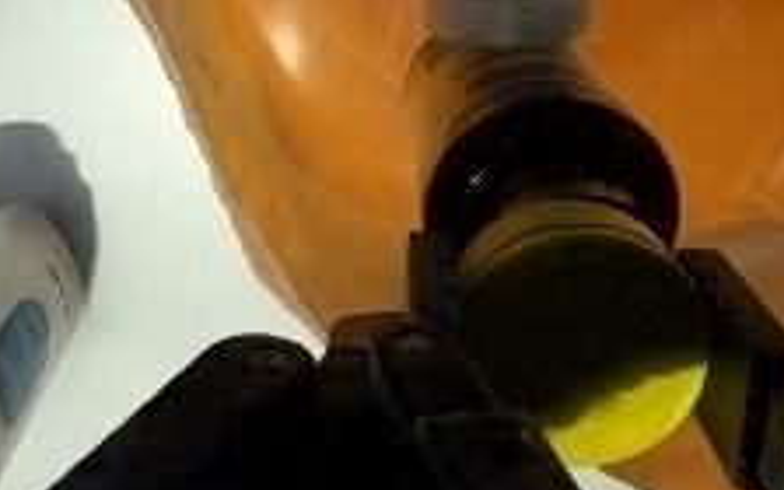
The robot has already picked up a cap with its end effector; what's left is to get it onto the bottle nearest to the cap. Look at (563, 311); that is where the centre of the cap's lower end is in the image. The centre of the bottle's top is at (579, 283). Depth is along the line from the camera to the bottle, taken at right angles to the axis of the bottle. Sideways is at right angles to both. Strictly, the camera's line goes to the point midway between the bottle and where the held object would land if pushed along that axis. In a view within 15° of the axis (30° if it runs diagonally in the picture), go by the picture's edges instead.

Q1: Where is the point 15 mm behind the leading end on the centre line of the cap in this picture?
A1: (581, 360)

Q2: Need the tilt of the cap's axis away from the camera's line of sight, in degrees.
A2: 30°

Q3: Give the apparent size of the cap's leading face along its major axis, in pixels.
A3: 241 px

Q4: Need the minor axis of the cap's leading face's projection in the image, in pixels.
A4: 214 px

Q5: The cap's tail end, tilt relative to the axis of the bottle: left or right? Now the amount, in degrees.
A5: 0°

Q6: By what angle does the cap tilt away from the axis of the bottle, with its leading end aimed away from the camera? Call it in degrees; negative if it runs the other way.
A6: 3

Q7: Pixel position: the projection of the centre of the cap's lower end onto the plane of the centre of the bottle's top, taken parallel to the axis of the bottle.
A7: (558, 299)

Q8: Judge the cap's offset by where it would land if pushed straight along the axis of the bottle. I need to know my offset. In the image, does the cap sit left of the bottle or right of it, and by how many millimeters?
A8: Left of it, 4.4 mm

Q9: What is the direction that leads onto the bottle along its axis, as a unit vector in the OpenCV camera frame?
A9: [0.01, -0.30, 0.95]

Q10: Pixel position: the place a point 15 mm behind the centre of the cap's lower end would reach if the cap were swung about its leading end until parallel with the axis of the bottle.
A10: (583, 364)

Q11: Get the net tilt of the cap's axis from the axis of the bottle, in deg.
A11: 3°
